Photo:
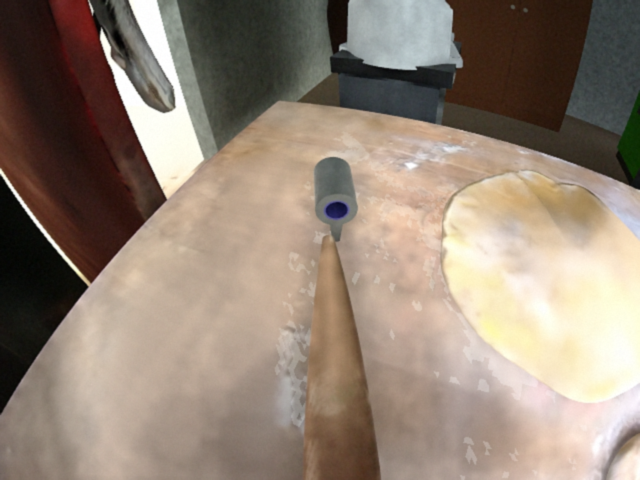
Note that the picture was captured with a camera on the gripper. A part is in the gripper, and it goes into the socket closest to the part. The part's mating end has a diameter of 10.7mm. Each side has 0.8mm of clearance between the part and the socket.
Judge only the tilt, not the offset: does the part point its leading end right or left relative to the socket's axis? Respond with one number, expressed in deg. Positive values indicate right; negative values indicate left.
1
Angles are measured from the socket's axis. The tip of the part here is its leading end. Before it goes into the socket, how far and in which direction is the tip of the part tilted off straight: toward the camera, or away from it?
2° away from the camera
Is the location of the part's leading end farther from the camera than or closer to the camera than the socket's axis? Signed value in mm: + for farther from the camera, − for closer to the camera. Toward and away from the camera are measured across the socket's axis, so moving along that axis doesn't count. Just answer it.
2.7
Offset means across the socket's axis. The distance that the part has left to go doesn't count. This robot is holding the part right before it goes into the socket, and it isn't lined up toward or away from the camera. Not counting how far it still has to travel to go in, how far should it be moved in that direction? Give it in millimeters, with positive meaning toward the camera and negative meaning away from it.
+2.7 mm
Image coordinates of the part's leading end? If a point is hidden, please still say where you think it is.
(328, 237)
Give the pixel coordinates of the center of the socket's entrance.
(336, 210)
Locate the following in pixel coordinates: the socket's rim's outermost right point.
(347, 209)
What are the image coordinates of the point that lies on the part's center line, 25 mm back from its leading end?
(330, 275)
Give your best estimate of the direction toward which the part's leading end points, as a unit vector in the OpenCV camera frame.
[-0.03, -0.72, 0.69]
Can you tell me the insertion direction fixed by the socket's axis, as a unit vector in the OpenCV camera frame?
[-0.04, -0.74, 0.67]
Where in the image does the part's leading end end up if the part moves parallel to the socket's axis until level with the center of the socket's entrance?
(326, 214)
